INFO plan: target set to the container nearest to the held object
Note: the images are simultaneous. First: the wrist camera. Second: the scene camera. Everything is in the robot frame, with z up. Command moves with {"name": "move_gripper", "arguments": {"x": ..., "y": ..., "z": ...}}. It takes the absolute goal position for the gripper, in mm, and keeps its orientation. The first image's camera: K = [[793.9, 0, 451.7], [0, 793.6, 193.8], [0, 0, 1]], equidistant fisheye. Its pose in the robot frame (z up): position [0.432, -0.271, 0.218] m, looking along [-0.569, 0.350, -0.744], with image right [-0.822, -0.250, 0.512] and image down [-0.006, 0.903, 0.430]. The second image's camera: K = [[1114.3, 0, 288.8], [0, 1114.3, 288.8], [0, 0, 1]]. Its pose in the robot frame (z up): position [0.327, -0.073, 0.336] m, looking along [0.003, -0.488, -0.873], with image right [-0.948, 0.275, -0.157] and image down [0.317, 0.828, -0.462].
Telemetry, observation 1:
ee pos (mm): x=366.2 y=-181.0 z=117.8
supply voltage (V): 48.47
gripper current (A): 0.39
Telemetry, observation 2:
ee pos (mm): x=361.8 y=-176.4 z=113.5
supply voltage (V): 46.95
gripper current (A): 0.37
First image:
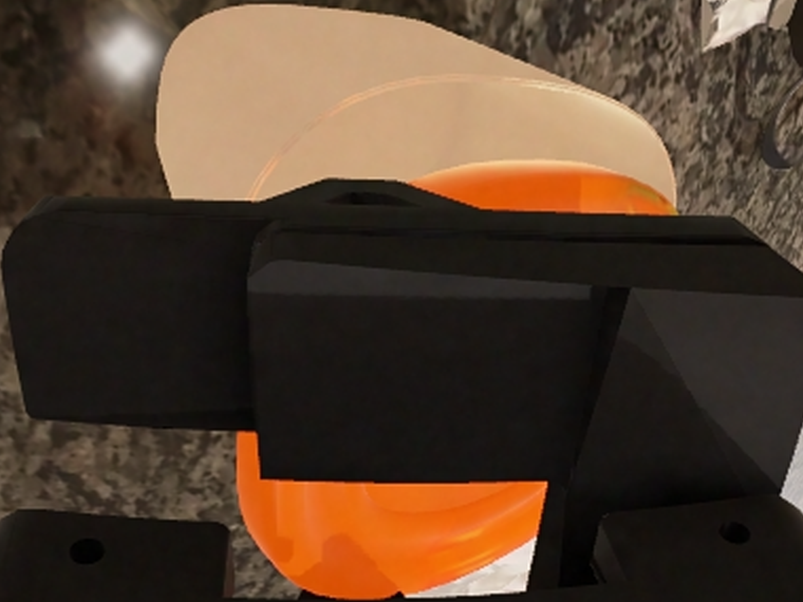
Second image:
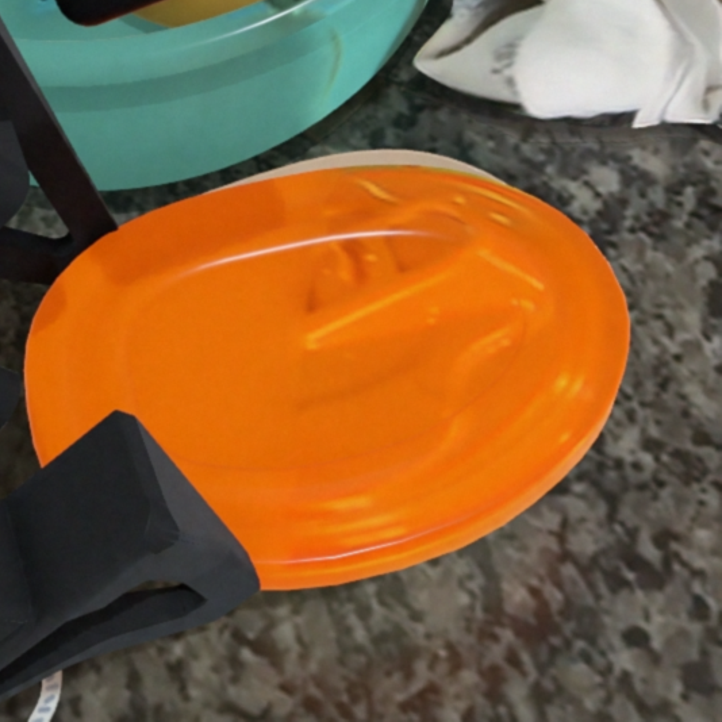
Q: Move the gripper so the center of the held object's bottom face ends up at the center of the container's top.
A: {"name": "move_gripper", "arguments": {"x": 363.0, "y": -196.1, "z": 99.6}}
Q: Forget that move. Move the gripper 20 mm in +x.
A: {"name": "move_gripper", "arguments": {"x": 381.8, "y": -176.4, "z": 113.5}}
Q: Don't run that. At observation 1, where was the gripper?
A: x=366.2 y=-181.0 z=117.8
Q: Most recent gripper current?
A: 0.37 A
